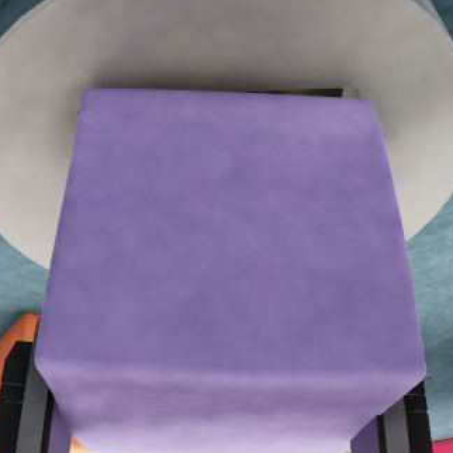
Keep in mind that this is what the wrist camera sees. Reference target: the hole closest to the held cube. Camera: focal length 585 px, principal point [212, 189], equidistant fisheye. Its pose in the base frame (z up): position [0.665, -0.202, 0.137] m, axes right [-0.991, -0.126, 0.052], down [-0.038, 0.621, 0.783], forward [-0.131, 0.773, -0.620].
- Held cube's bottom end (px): [221, 180]
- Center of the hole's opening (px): [221, 185]
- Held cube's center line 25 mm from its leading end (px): [221, 257]
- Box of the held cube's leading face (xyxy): [82, 83, 373, 249]
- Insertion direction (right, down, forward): [-0.05, -0.78, 0.62]
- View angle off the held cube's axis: 51 deg
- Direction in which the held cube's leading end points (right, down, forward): [0.01, -0.79, 0.61]
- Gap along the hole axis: 0.4 cm
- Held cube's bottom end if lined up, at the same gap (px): [222, 196]
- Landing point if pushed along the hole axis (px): [221, 169]

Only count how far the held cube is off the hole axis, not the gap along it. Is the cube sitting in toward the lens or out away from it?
in

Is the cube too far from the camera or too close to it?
Too close to the camera, by 7 mm.

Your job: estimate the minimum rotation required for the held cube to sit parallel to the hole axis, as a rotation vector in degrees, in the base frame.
[1, -4, 0]

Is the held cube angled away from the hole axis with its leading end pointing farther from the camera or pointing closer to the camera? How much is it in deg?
0 deg

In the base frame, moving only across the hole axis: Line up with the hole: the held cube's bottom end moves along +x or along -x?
-x

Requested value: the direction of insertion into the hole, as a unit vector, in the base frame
[0.00, 0.00, -1.00]

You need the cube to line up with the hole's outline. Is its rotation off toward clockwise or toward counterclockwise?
It's off toward clockwise.

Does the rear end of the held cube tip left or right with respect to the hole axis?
Left

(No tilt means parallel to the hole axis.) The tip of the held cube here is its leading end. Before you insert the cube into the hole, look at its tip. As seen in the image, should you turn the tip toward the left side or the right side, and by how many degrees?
The left side, 4 degrees

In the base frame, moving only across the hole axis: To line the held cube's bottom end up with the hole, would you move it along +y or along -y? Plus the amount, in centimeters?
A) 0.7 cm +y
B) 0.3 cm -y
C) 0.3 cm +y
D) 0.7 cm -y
A
